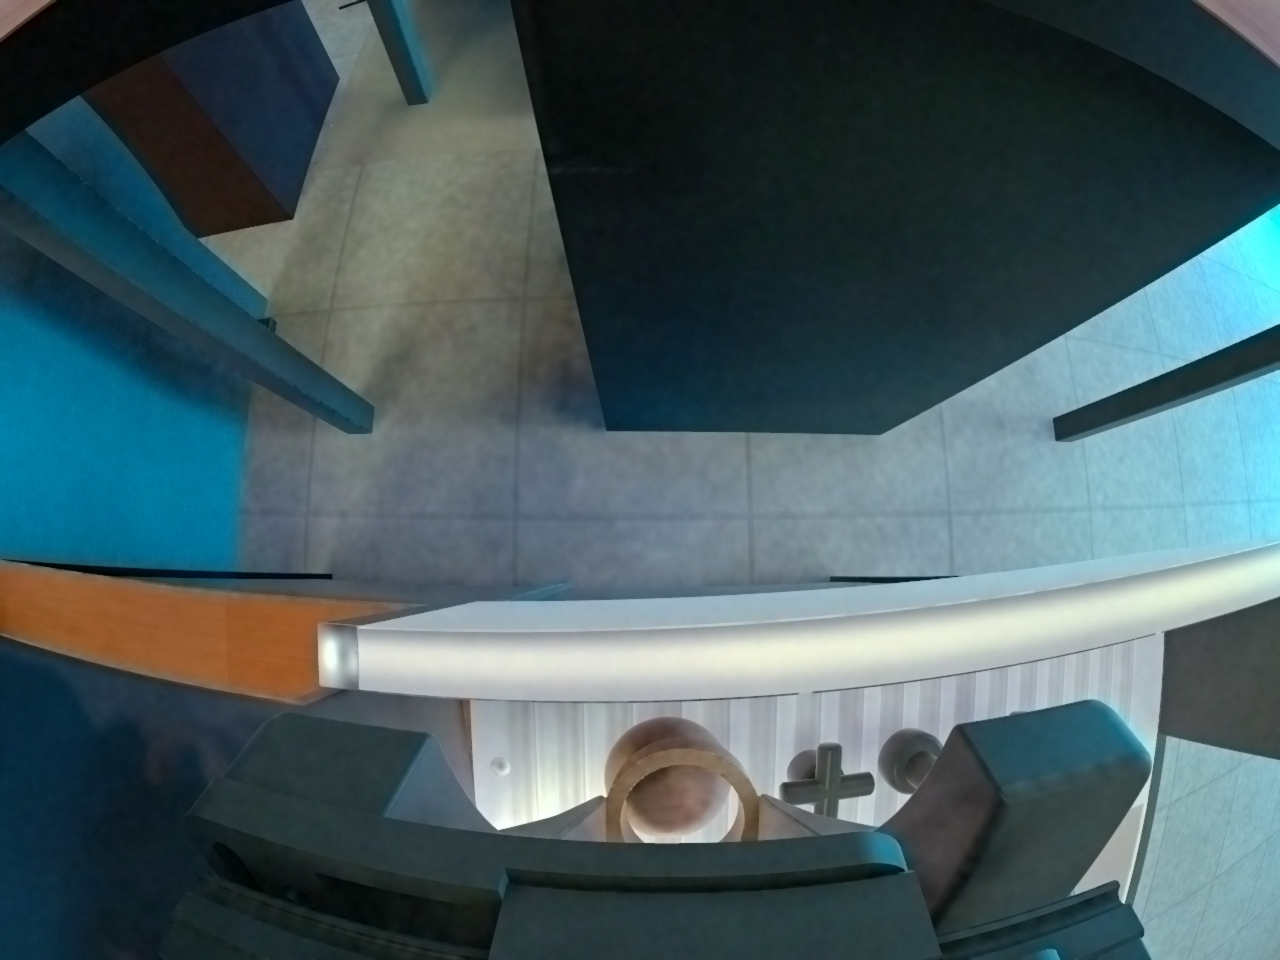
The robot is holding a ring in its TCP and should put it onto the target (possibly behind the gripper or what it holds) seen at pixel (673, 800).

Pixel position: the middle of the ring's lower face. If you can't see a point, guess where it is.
(681, 804)
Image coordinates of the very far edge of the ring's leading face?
(699, 866)
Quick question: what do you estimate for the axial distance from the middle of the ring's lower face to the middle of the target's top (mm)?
4.4 mm
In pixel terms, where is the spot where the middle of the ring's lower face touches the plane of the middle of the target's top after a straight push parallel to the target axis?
(680, 799)
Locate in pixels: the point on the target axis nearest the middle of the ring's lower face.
(675, 805)
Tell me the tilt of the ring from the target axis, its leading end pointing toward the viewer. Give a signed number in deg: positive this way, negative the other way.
-6
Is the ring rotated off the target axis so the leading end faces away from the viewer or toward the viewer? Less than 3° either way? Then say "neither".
Away
